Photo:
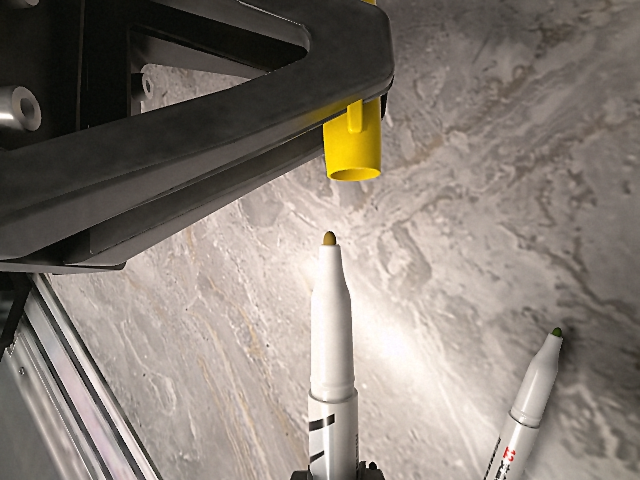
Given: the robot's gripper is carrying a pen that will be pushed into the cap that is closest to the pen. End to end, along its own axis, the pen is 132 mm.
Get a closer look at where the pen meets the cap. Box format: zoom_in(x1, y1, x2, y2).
zoom_in(160, 90, 480, 410)
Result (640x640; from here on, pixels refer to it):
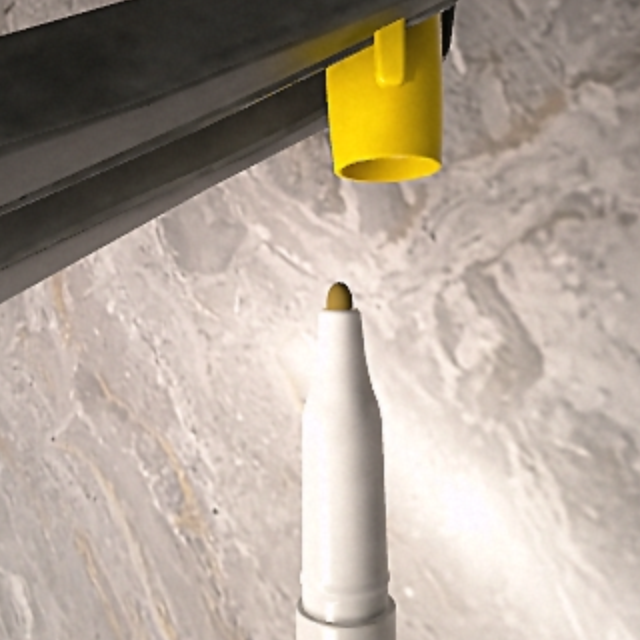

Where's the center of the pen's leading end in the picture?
(339, 281)

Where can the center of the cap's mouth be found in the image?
(388, 170)

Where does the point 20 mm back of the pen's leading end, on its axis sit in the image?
(343, 483)

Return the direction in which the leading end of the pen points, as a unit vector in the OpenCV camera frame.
[-0.02, -1.00, -0.10]

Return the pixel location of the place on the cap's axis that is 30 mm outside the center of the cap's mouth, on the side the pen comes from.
(401, 470)

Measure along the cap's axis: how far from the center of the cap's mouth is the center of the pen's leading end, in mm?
12 mm

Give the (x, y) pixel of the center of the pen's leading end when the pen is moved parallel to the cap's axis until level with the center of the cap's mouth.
(334, 164)

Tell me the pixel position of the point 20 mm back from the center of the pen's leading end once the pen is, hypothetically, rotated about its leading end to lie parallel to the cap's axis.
(347, 491)

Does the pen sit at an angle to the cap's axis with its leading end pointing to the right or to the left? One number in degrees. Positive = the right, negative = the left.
+1.4

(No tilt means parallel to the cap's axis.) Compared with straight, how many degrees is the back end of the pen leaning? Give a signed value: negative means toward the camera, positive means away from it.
+11.3°

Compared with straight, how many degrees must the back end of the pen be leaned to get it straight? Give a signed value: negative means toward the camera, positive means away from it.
-11.3°

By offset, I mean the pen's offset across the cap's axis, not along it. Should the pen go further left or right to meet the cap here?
right

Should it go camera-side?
No.
